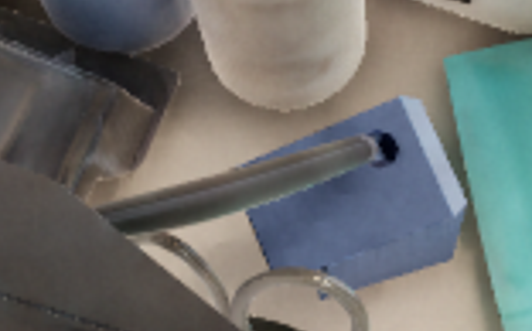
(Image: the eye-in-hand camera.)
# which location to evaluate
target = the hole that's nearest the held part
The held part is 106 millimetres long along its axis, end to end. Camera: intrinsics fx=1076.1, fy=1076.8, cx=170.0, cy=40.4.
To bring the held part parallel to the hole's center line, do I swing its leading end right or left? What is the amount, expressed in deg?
left, 11 degrees
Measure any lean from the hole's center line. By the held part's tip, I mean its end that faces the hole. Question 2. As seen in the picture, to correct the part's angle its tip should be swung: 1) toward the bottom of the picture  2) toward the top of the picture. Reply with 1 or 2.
1
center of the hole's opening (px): (378, 149)
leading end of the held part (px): (362, 149)
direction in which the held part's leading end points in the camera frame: [0.49, -0.01, 0.87]
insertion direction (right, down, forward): [0.32, 0.07, 0.95]
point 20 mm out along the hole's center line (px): (361, 152)
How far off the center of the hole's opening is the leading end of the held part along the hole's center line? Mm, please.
Hard to tell from nearly end-on: about 1 to 21 mm. A side view would help.
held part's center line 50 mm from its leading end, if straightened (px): (301, 159)
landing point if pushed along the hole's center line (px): (369, 148)
